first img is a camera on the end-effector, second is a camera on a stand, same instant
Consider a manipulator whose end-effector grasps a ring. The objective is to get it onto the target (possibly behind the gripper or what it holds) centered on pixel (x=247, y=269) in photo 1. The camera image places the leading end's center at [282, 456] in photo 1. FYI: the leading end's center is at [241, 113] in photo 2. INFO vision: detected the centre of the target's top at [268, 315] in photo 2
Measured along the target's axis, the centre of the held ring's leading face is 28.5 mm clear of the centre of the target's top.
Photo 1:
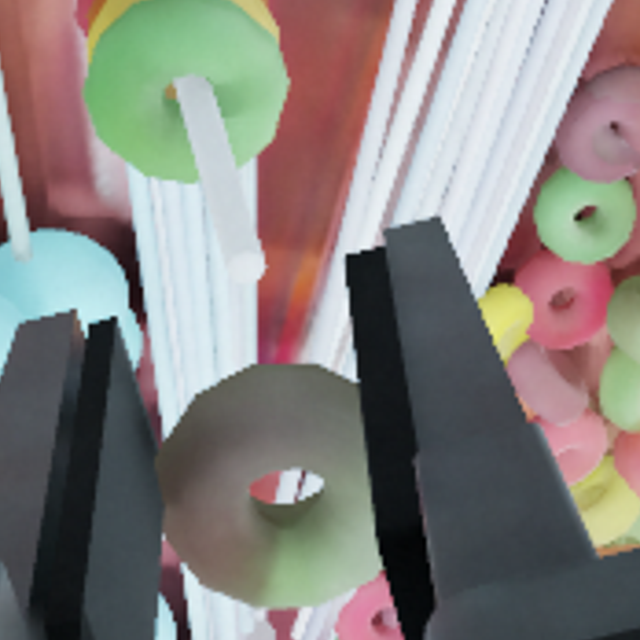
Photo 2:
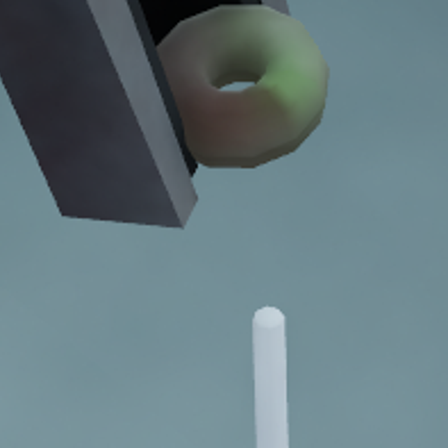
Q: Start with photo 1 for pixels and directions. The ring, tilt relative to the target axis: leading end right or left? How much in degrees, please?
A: Right, 6°
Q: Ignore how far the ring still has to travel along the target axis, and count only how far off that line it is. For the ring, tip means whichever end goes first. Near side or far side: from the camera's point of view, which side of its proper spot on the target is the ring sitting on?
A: Near side
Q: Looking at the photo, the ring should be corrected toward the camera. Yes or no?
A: No
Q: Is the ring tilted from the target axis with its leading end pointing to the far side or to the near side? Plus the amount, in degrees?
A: Far side, 3°
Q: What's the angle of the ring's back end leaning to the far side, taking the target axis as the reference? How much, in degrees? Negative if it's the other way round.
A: -3
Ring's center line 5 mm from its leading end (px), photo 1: [286, 496]
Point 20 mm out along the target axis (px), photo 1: [291, 405]
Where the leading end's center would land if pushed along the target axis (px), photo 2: [245, 321]
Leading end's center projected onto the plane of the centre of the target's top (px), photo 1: [220, 255]
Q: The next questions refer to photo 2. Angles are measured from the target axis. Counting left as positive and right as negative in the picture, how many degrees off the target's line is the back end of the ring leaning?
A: 5°
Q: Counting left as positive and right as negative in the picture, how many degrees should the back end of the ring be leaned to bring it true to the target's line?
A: -5°
